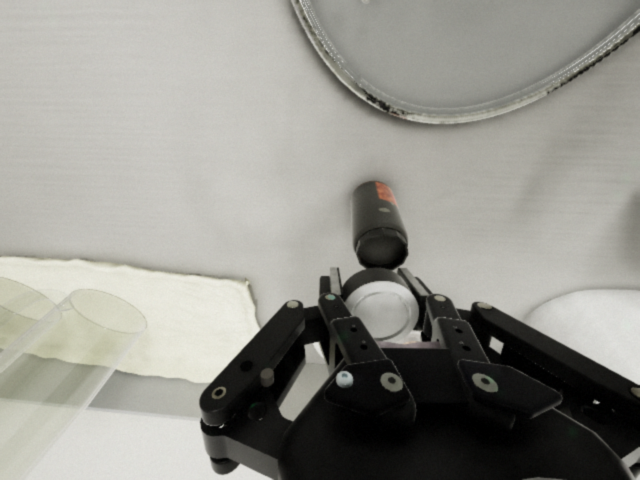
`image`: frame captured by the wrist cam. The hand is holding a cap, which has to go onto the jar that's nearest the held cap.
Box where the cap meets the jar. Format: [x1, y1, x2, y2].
[310, 210, 450, 350]
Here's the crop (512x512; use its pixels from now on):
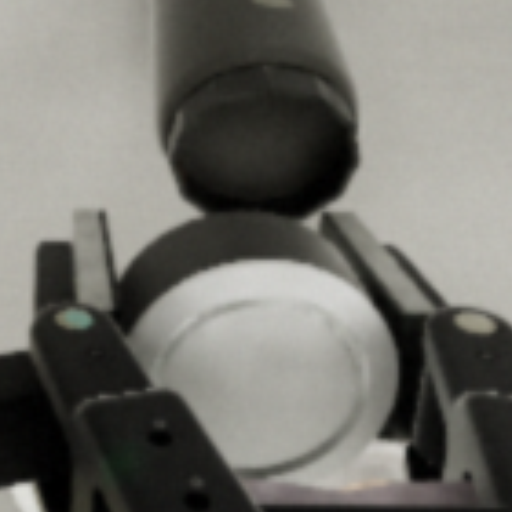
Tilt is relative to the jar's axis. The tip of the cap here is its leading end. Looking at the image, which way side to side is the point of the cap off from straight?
Left
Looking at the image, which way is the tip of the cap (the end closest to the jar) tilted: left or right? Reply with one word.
left
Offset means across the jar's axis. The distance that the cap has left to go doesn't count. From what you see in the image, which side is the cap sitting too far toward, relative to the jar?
The left
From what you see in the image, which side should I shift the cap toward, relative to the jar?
The right
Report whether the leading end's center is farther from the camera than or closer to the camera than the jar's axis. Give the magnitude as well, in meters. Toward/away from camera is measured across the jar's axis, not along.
farther, 0.0029 m
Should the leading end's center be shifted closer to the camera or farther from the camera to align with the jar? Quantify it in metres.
closer, 0.0029 m
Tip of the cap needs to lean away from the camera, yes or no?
No
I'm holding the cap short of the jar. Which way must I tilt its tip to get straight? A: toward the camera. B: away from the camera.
A
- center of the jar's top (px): (263, 162)
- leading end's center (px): (232, 323)
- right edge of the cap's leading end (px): (359, 299)
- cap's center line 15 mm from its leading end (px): (254, 382)
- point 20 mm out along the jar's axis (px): (278, 237)
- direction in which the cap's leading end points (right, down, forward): [0.00, -0.35, 0.94]
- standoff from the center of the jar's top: 0.0350 m
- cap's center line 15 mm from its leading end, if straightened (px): (242, 403)
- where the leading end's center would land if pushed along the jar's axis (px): (215, 180)
